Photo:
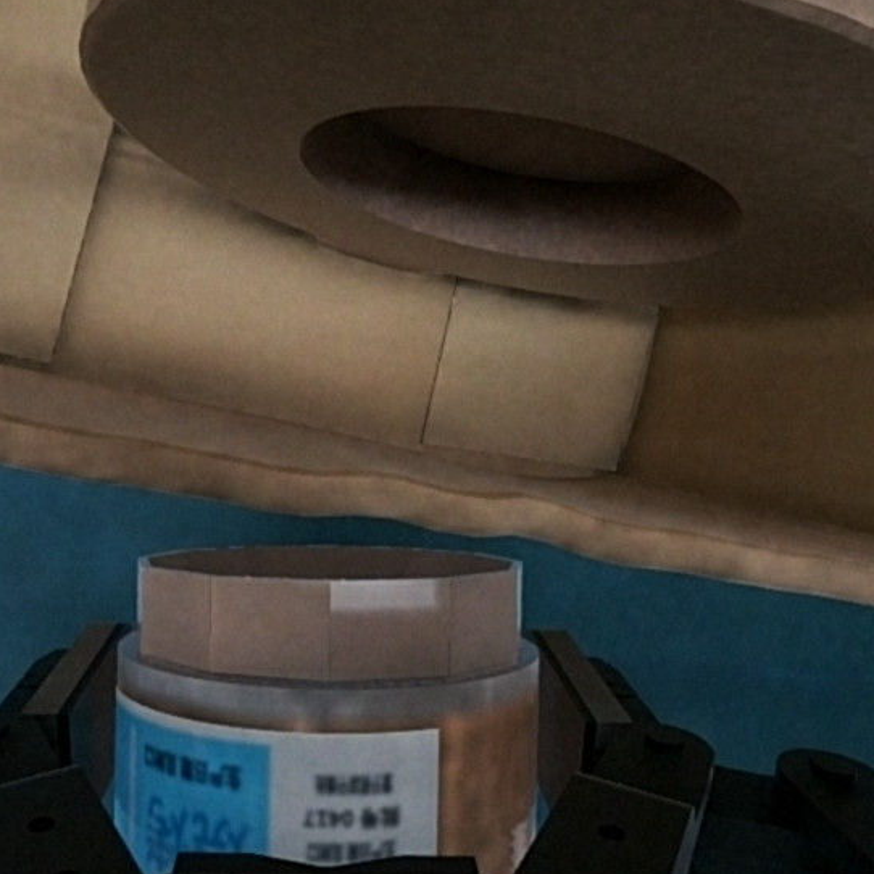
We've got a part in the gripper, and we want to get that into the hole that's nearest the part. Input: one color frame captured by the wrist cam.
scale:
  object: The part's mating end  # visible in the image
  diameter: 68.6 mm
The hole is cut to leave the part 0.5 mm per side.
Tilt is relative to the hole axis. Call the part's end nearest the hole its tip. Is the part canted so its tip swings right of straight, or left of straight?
Left
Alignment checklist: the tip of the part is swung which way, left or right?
left
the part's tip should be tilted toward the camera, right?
yes
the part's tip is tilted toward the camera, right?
no
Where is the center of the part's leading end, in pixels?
(330, 558)
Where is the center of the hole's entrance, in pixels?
(510, 201)
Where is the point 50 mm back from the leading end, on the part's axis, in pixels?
(324, 854)
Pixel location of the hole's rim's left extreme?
(300, 158)
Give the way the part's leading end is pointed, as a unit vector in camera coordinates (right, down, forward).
[0.02, -1.00, -0.01]
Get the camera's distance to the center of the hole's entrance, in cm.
14.5 cm
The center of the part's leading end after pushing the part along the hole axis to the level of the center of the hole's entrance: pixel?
(416, 179)
